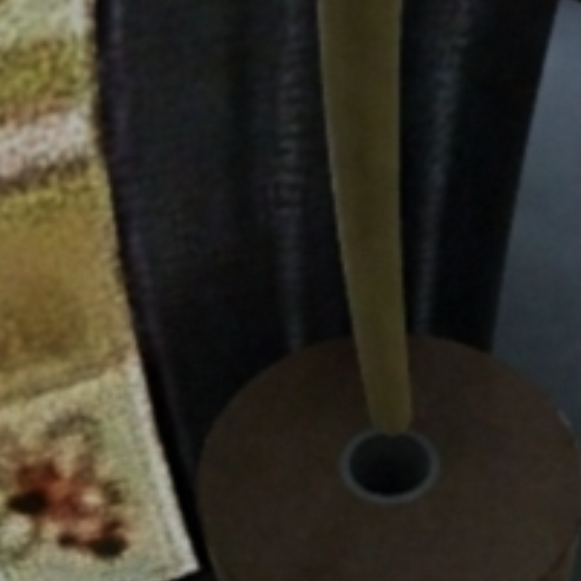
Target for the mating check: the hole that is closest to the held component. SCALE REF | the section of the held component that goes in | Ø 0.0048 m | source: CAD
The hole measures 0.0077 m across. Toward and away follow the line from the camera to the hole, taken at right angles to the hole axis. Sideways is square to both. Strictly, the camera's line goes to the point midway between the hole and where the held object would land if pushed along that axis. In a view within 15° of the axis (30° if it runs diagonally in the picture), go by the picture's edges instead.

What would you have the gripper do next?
Swing the held component's rear end 6° right and 2° farther from the camera, pivoting on its leading end. Move the held component 2 mm closer to the camera. Then slide it straight in.
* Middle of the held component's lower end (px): (392, 423)
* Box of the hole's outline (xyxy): [348, 432, 430, 496]
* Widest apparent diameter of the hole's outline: 82 px
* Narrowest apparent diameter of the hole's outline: 64 px
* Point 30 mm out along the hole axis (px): (395, 170)
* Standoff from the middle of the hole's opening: 3 mm
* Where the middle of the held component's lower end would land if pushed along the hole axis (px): (393, 447)
